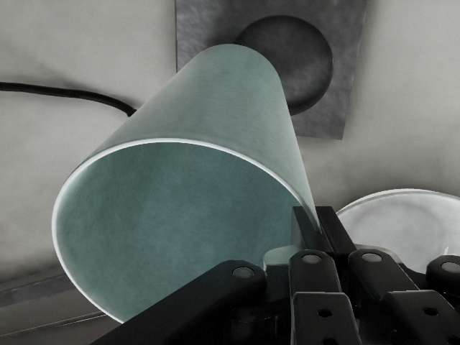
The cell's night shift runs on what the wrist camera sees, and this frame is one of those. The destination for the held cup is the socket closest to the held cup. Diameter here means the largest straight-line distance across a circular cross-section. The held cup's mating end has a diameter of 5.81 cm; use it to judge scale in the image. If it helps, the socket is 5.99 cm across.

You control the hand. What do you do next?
Shift the held cup 23 mm right and 12 mm toward the camera. Then slide it straight in.
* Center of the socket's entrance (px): (279, 69)
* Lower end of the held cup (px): (231, 92)
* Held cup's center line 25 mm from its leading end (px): (225, 113)
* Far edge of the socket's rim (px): (268, 115)
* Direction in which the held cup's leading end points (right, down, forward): [0.12, -0.55, 0.83]
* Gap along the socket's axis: 18 mm
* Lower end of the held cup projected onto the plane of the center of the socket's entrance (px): (234, 80)
